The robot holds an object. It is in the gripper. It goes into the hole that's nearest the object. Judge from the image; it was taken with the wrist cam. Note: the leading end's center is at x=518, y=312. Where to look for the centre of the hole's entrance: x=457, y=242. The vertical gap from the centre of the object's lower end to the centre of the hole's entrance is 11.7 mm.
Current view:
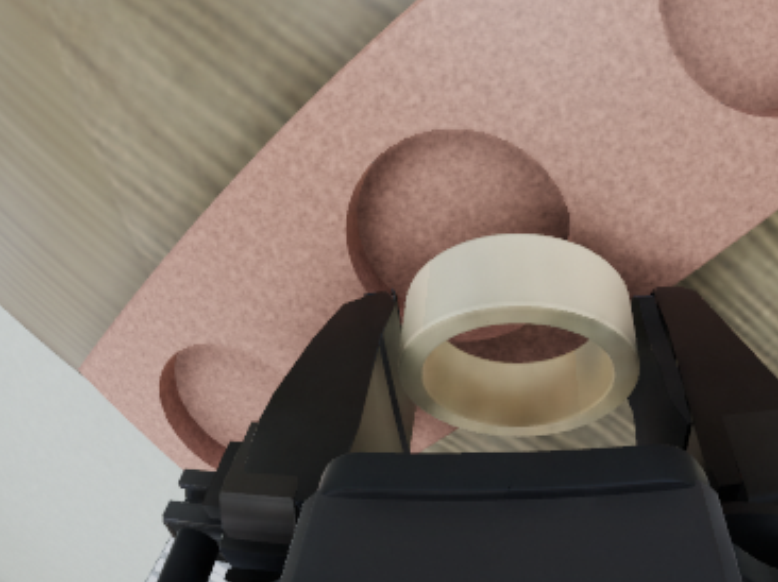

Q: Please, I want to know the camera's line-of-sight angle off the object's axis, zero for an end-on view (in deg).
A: 51.2

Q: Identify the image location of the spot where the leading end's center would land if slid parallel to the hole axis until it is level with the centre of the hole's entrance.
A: x=518, y=284

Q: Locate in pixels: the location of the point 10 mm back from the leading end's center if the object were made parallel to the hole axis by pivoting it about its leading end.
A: x=517, y=340

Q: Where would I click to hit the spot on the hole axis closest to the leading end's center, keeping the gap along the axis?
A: x=450, y=267

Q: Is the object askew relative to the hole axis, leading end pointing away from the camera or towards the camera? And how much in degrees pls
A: 22.1 degrees towards

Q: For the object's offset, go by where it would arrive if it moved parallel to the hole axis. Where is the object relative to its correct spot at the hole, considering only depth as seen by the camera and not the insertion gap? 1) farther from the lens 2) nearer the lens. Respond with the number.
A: 1

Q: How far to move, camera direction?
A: 7 mm toward the camera.

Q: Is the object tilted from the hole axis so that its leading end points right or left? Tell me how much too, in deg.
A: 4.6 degrees left

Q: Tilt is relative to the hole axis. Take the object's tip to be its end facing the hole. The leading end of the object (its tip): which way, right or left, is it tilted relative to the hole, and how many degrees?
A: Left, 4.6°

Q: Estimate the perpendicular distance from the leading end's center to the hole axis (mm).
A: 15
